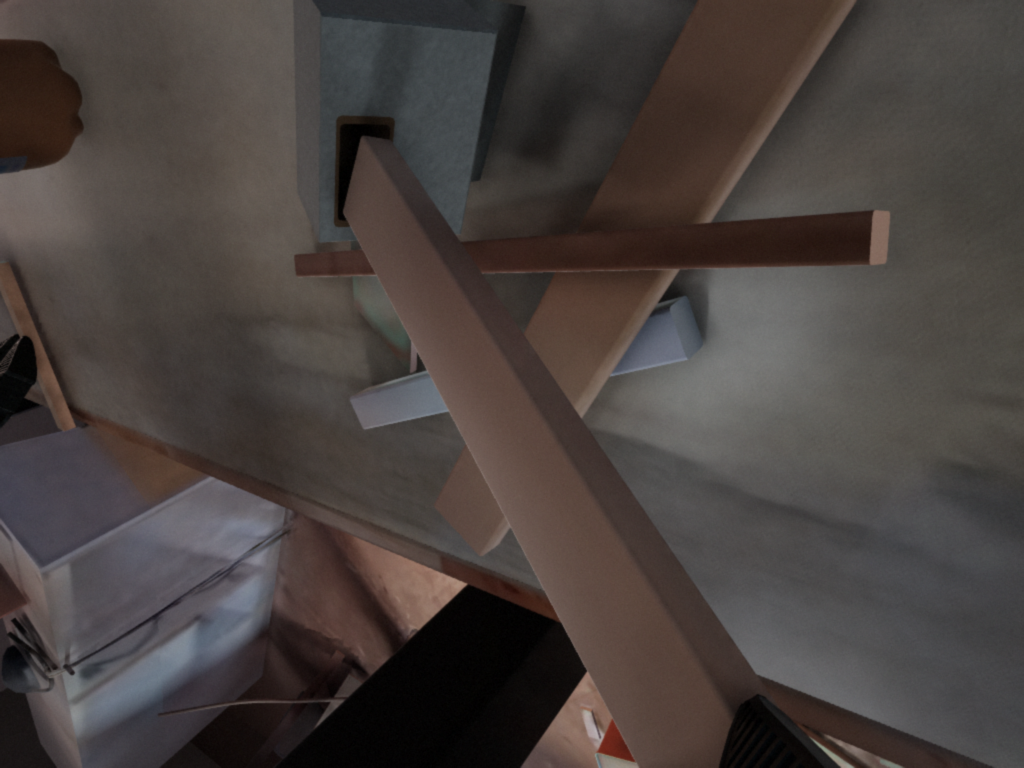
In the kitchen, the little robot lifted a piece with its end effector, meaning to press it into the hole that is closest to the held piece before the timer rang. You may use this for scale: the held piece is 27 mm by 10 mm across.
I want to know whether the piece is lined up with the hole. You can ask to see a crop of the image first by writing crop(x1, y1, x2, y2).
crop(270, 0, 610, 340)
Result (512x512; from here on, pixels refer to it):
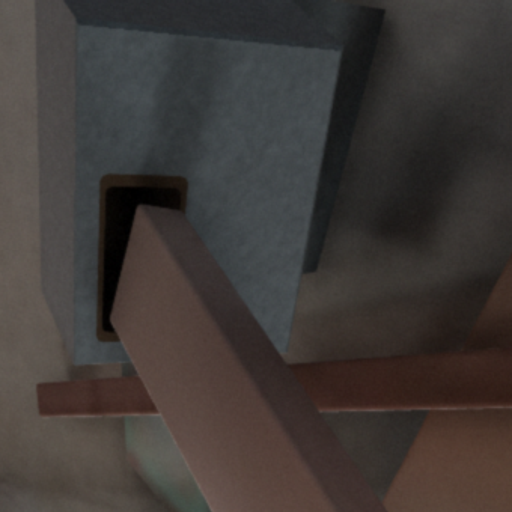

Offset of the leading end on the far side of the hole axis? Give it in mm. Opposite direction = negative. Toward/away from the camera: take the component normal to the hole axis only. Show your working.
Leading end at (145, 268), hole at (140, 263)
Gap along the axis ≈ 2.6 mm
Pushed straight in, it lands at (142, 262)
Its miss has a component of 0.1 px towards the camera
Scale that way ≈ 4.37 px/mm
Offset = 0.1 / 4.37 = 0.0 mm
=> 0.0

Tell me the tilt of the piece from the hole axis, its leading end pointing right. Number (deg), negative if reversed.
-1

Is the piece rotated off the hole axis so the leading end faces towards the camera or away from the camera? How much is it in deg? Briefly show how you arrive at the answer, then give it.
If it were straight, the piece would be seen about 32° from end-on
It's seen about 35° from end-on
Its tail end leans 35 - 32 = 3° away from the camera, so its leading end points towards the camera
=> towards, 3°

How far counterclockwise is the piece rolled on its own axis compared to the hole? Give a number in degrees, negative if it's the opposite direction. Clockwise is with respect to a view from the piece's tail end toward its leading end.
-10

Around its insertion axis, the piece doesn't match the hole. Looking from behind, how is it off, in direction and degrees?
Clockwise by 10°

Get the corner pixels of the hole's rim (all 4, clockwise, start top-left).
(105, 186), (182, 188), (170, 329), (101, 332)

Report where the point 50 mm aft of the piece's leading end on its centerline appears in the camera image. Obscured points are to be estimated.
(234, 416)

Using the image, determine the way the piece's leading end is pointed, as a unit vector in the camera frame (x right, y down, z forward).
[-0.45, -0.71, 0.54]
